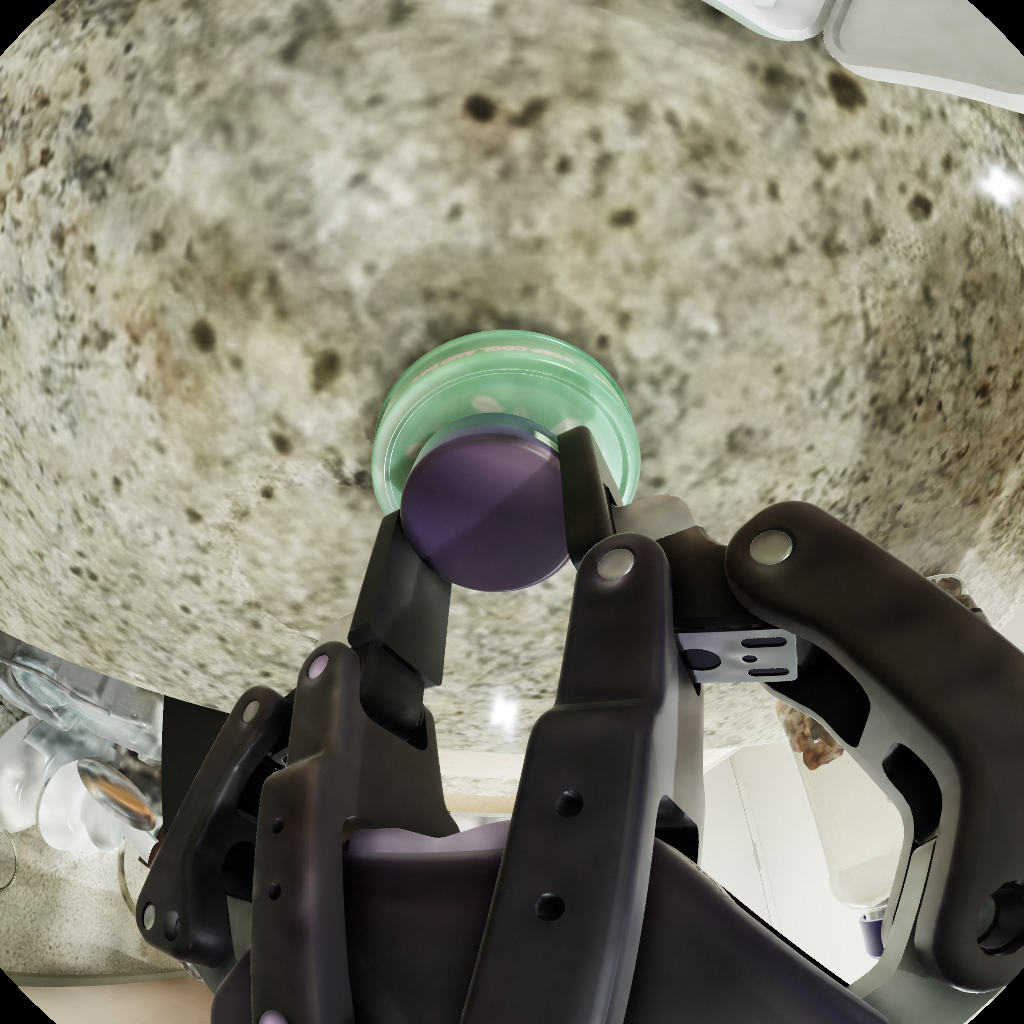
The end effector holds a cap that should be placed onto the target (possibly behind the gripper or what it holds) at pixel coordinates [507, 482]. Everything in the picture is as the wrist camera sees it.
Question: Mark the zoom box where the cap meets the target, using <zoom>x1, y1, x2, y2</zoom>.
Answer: <zoom>210, 180, 750, 720</zoom>
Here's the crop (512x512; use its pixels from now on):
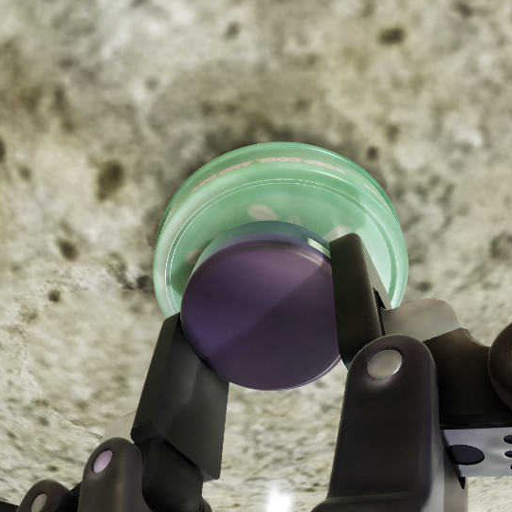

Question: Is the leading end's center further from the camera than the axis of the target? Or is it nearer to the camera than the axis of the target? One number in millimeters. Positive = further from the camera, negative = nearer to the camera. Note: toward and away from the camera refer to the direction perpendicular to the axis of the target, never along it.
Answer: -2.7

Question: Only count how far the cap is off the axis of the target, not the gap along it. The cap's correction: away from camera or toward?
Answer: Away from the camera.

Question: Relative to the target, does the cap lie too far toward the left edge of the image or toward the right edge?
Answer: It lies too far toward the left edge.

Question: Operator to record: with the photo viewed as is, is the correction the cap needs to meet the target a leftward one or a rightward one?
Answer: Rightward

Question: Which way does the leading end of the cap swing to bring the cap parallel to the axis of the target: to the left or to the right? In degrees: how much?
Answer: Left, 4°

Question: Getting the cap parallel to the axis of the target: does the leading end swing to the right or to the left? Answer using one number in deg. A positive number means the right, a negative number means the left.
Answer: -4

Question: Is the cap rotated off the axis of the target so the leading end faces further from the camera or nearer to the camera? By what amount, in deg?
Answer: Further, 8°

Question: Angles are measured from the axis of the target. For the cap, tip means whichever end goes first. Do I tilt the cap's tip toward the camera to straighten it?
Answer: Yes.
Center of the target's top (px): [281, 286]
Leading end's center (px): [270, 295]
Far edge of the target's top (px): [285, 375]
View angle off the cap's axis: 30°
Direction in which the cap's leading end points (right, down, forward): [0.03, -0.53, 0.85]
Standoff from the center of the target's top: 7.3 mm
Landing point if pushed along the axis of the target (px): [270, 278]
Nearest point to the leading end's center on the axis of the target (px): [282, 303]
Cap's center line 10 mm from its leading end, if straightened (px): [271, 322]
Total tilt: 9°
